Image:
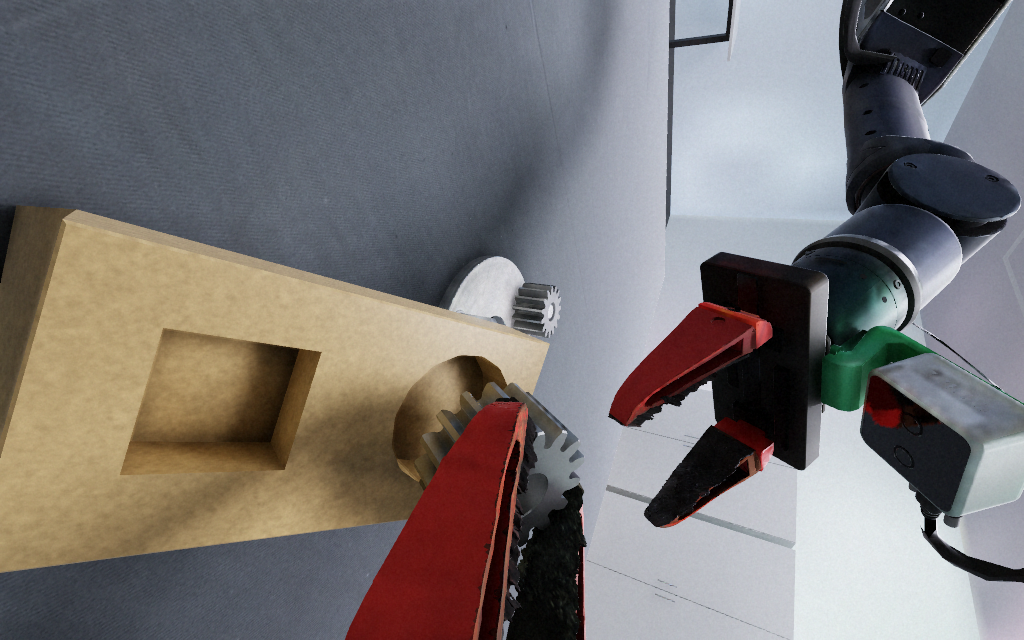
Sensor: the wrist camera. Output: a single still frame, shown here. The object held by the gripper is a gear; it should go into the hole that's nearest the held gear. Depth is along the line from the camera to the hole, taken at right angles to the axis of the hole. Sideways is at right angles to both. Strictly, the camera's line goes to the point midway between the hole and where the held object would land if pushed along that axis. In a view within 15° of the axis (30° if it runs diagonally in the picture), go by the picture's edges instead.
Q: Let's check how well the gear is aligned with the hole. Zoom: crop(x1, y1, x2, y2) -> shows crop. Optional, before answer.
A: crop(300, 300, 540, 540)
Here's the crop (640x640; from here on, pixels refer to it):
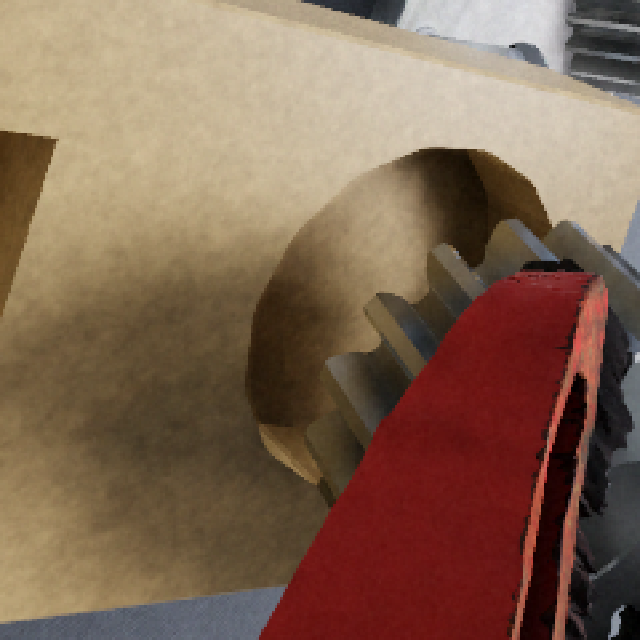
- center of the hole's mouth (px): (416, 319)
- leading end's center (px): (477, 373)
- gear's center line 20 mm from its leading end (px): (572, 492)
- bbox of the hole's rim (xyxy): [246, 148, 555, 488]
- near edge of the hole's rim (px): (299, 229)
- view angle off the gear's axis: 51°
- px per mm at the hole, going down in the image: 8.6
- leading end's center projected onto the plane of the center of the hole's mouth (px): (433, 339)

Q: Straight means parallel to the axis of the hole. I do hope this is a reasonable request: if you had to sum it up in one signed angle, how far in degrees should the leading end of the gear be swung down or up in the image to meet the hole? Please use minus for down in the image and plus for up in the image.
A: -11°

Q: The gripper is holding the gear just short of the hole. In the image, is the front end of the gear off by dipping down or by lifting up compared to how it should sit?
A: up

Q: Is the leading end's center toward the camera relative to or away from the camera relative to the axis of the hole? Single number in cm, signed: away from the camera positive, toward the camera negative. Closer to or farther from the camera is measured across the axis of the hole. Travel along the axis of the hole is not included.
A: +0.42

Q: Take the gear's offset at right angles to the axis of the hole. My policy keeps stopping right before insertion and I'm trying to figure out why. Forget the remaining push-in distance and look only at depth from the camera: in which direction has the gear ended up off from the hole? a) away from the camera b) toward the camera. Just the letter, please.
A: a
